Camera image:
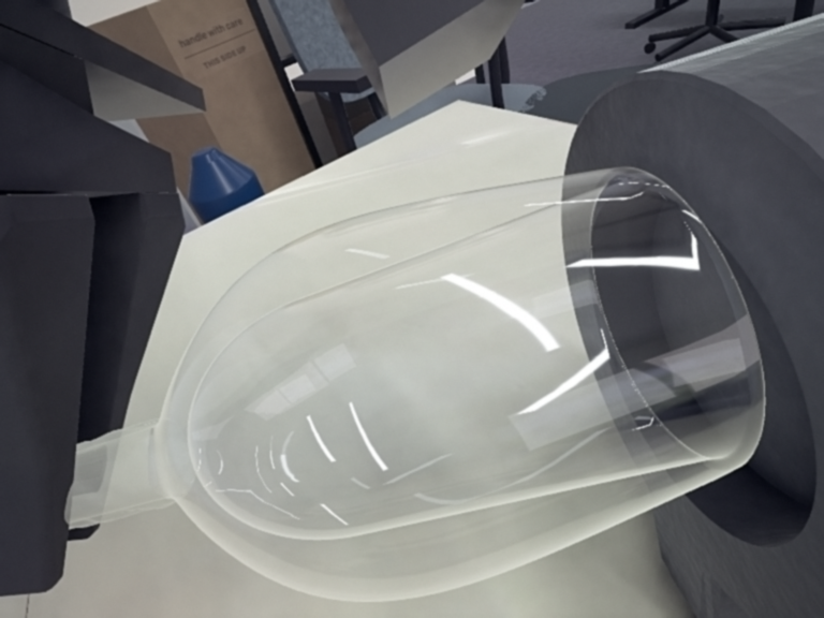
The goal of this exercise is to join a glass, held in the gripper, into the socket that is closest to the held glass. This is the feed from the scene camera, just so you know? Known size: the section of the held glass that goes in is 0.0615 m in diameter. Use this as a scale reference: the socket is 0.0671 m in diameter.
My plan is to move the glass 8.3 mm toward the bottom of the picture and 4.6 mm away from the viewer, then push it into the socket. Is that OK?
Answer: Yes. It's already straight, so go ahead.
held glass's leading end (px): (654, 315)
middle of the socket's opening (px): (665, 358)
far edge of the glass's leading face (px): (609, 334)
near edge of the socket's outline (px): (782, 337)
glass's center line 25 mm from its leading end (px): (525, 353)
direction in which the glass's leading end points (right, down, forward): [0.96, -0.29, -0.06]
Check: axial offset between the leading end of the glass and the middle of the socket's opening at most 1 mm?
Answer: yes
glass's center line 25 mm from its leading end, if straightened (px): (526, 353)
